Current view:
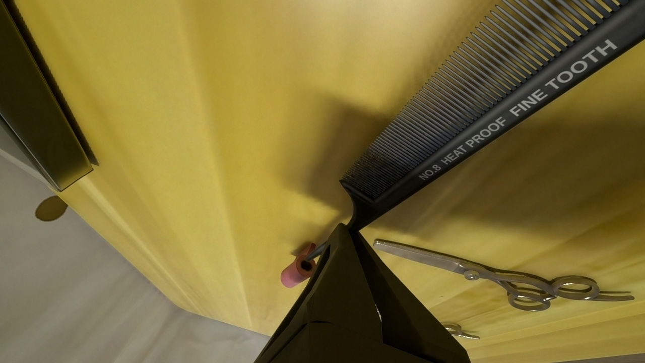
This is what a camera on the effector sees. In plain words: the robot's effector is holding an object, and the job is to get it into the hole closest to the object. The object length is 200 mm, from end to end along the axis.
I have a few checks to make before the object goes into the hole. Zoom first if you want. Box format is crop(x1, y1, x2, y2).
crop(240, 190, 340, 290)
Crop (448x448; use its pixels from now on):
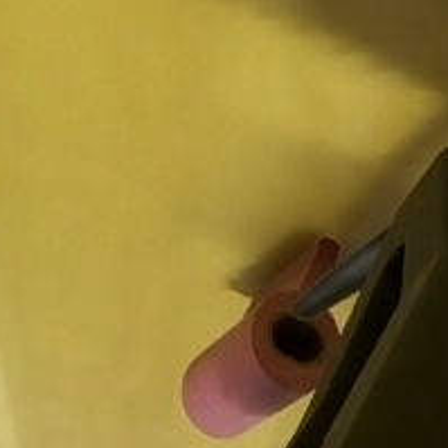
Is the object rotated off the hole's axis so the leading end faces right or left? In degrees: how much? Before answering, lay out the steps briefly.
Leading end at [301, 313]
20 mm back along its center line: [346, 282]
If it were straight, that would be at [351, 275]
The difference has a component of 5.0 px left
At about 5.59 px/mm, that's 5.0 / 5.59 = 0.9 mm
Its back end leans asin(0.9 / 20) = 3° that way, so its leading end points right
So: right, 3°
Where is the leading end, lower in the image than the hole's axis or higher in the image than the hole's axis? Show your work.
Leading end at [301, 313], hole at [297, 339]
Gap along the axis ≈ 5.8 mm
Pushed straight in, it lands at [287, 322]
Its miss has a component of 14.9 px up in the image
Scale that way ≈ 5.61 px/mm
Offset = 14.9 / 5.61 = 2.7 mm
So: higher
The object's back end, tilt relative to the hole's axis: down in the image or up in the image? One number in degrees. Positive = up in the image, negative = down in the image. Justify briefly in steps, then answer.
Leading end at [301, 313]
20 mm back along its center line: [346, 282]
If it were straight, that would be at [351, 275]
The difference has a component of 8.0 px down in the image
At about 6.01 px/mm, that's 8.0 / 6.01 = 1.3 mm
Its back end leans asin(1.3 / 20) = 4° that way, so its leading end points up in the image
So: -4
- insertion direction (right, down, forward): [-0.46, 0.55, 0.70]
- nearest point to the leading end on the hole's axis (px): [310, 329]
